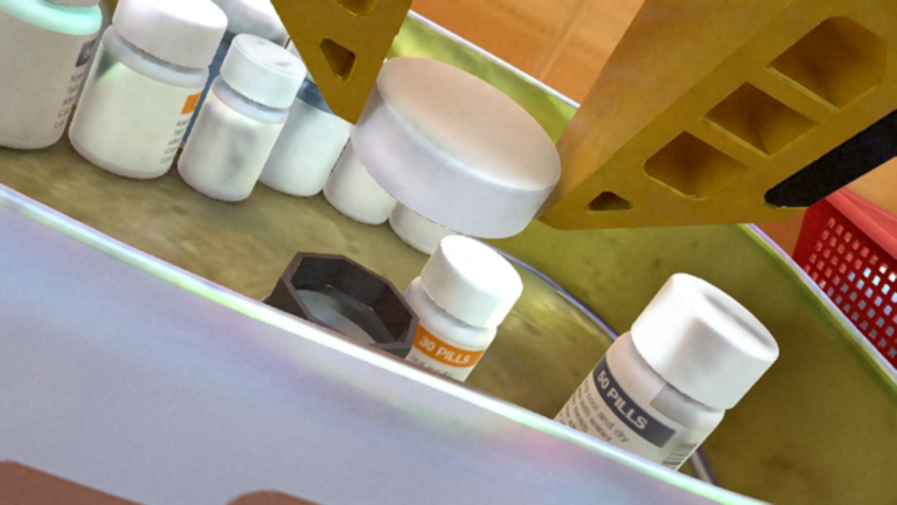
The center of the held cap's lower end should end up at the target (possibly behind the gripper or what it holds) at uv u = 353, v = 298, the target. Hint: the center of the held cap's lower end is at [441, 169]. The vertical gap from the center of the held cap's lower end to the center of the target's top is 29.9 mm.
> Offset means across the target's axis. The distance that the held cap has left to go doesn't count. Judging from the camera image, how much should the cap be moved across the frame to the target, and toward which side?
2 mm toward the left
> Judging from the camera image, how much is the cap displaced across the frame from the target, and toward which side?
2 mm toward the right
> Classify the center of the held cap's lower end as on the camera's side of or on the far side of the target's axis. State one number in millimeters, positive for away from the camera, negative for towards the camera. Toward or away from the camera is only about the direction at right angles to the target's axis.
-1
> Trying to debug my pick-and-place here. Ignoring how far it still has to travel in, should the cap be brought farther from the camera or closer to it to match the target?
Farther
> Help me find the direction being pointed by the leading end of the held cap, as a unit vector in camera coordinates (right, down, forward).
[-0.47, 0.70, 0.53]
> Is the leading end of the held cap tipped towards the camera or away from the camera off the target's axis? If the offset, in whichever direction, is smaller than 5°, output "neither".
away
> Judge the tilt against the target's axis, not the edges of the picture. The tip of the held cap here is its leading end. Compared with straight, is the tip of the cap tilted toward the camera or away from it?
The tip is tilted 9° away from the camera.
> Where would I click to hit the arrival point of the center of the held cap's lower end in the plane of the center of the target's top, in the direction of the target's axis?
[360, 306]
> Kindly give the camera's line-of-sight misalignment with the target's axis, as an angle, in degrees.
60
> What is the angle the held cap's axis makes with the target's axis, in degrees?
9
